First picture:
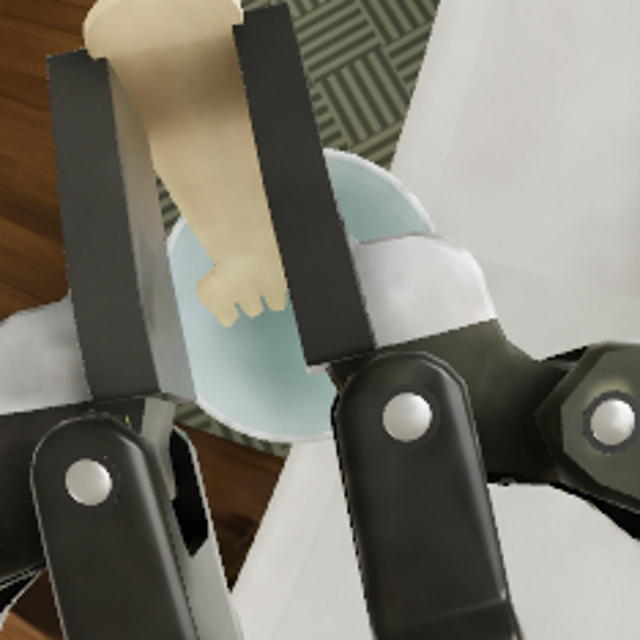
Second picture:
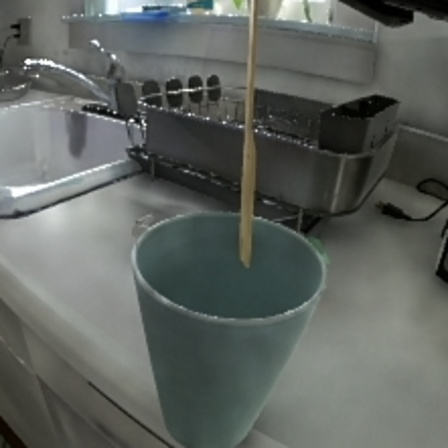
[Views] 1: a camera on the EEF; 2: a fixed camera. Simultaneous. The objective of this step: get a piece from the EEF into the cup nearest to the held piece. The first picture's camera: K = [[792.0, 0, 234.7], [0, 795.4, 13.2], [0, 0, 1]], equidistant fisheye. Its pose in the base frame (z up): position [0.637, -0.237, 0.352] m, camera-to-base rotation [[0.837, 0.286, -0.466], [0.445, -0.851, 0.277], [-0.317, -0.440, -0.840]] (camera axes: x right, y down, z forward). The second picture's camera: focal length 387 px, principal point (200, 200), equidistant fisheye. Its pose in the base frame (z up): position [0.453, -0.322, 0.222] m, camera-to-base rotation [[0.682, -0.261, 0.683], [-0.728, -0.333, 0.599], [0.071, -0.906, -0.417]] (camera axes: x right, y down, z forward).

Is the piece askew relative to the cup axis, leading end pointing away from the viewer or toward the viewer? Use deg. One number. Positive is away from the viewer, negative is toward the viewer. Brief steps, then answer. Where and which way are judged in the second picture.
If it were straight, the piece would be seen about 58° from end-on
It's seen about 71° from end-on
Its tail end leans 71 - 58 = 13° away from the viewer, so its leading end points toward the viewer
So: -13
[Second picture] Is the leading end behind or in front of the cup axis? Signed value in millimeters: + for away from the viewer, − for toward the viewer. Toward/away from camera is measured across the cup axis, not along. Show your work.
The second picture: leading end at (243, 257), cup at (230, 255)
The first picture: leading end at (267, 312), cup at (293, 291)
Let g be the gap along the axis, d the offset away from the second picture's camera, and s the offset to the right in the second picture
s ≈ 5.5 mm
In the second picture it looks 0.0 mm out along the axis: 0.85 g + 0.53 d - 0.01 s = 0.0
In the first picture it looks 4.1 mm out along the axis: 0.28 g - 0.79 d - 0.54 s = 4.1
Solving: g = 4.6 mm, d = -7.3 mm
So: -7.3
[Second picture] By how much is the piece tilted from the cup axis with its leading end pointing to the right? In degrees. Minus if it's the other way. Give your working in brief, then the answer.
Leading end at (243, 257)
50 mm back along its center line: (251, 137)
If it were straight, that would be at (259, 142)
The difference has a component of 8.3 px to the left
At about 2.6 px/mm, that's 8.3 / 2.6 = 3.2 mm
Its tail end leans asin(3.2 / 50) = 4° that way, so its leading end points to the right
So: 4
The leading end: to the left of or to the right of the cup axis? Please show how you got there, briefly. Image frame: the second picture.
Leading end at (243, 257), cup at (230, 255)
Gap along the axis ≈ 4.6 mm
Pushed straight in, it lands at (242, 266)
Its miss has a component of 12.6 px to the right
Scale that way ≈ 2.28 px/mm
Offset = 12.6 / 2.28 = 5.5 mm
So: Right
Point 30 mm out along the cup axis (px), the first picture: (264, 277)
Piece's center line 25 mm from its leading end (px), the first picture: (260, 294)
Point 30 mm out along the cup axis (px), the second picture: (238, 193)
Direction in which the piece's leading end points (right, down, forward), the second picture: [-0.04, 0.98, 0.20]
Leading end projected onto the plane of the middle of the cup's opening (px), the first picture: (271, 314)
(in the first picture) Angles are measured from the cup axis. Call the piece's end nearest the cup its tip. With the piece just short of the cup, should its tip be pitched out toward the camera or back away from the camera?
Out toward the camera
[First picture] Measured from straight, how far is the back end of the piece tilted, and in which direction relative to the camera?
9°, toward the camera
